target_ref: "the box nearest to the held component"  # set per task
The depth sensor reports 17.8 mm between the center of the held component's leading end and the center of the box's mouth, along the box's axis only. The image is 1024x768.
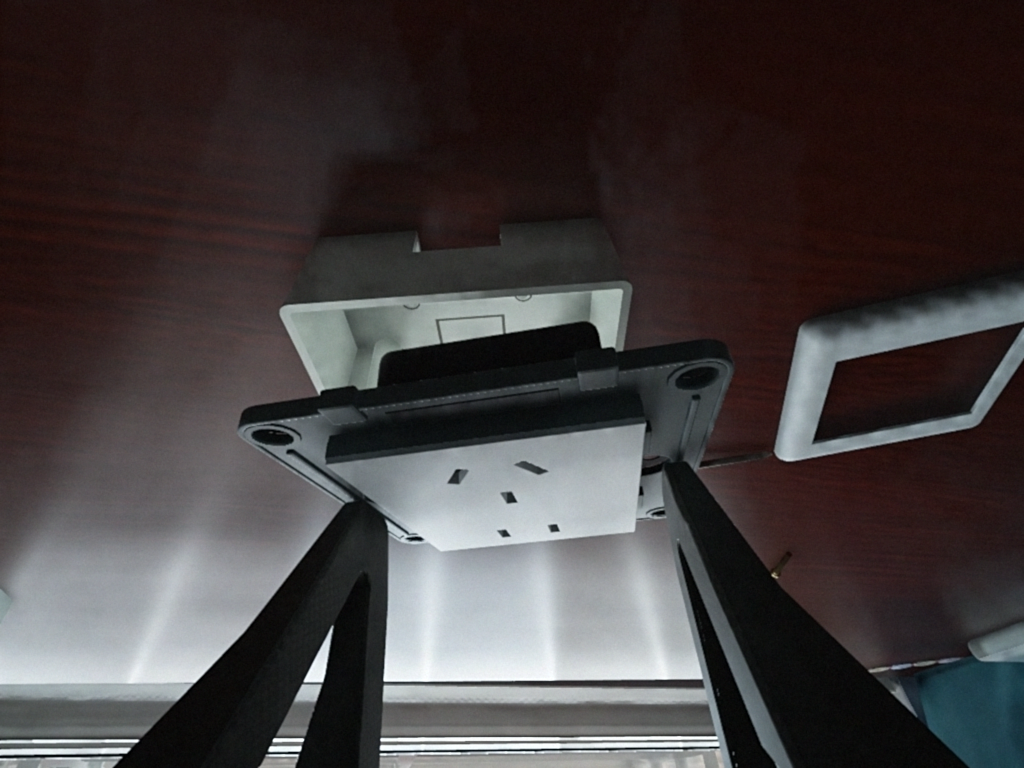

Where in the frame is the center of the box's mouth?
(473, 409)

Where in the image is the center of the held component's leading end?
(507, 394)

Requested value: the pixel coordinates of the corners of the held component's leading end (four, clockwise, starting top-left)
(379, 348), (593, 314), (601, 428), (450, 447)

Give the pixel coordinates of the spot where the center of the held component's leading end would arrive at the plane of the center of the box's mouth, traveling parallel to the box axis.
(504, 346)

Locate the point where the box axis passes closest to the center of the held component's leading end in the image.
(473, 457)

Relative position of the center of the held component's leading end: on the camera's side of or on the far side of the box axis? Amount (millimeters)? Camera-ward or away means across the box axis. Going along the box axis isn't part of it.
26.0 mm to the camera's side

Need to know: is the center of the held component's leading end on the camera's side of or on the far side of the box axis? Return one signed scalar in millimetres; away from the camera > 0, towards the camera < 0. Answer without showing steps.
-26.0

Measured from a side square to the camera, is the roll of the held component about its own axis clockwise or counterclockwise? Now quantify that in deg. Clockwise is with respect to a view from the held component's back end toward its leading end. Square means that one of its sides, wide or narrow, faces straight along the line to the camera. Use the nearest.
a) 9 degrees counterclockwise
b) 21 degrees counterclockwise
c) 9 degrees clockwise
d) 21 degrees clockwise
a

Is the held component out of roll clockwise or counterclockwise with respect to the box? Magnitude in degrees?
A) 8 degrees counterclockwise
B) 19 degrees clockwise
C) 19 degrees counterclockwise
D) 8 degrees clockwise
A

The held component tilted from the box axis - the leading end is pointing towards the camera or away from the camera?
Towards

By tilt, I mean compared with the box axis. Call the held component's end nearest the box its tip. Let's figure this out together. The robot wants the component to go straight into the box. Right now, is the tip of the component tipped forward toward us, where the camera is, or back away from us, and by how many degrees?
Forward toward us, 12 degrees.

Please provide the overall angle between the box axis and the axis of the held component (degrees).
12
